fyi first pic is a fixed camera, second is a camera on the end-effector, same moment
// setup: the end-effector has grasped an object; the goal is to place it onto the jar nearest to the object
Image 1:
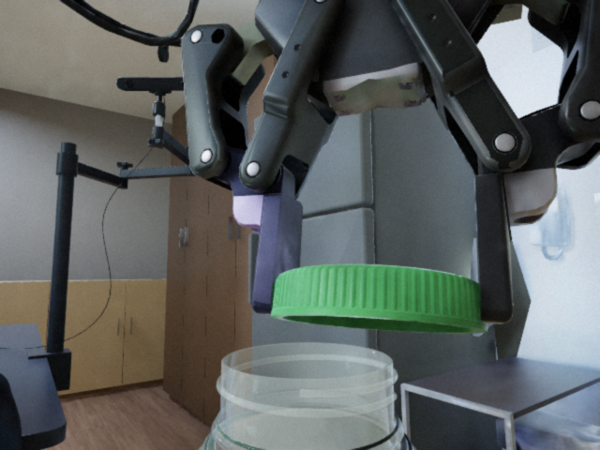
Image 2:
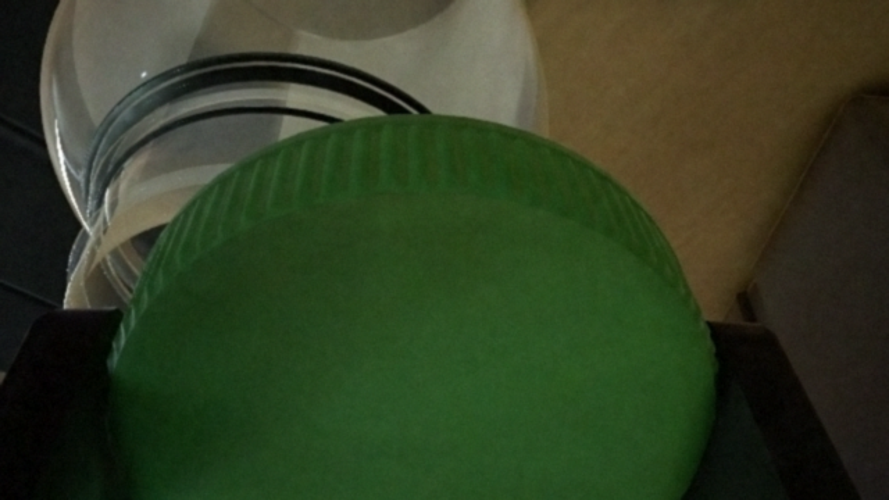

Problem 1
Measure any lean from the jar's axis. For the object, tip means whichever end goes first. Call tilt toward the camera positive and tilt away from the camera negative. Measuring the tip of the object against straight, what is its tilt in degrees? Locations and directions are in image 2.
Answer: -11°

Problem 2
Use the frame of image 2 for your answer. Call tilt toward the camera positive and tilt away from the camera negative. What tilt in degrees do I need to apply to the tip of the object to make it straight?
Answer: +11°

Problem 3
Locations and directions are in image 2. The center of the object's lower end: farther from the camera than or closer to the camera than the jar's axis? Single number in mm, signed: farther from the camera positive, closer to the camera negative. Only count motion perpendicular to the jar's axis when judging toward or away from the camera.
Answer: -9.8

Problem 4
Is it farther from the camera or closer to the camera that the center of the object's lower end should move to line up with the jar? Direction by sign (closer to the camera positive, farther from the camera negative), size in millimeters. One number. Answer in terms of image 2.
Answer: -9.8
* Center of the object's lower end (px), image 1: (373, 325)
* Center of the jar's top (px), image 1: (306, 356)
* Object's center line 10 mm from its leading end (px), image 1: (374, 290)
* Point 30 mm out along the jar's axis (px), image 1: (306, 250)
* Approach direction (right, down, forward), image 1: [0.00, 0.99, -0.12]
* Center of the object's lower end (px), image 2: (415, 369)
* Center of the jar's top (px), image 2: (269, 351)
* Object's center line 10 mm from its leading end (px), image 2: (417, 438)
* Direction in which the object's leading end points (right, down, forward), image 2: [-0.05, -0.55, 0.83]
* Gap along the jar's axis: 8.6 mm
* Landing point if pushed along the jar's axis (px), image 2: (415, 309)
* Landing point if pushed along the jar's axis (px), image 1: (374, 355)
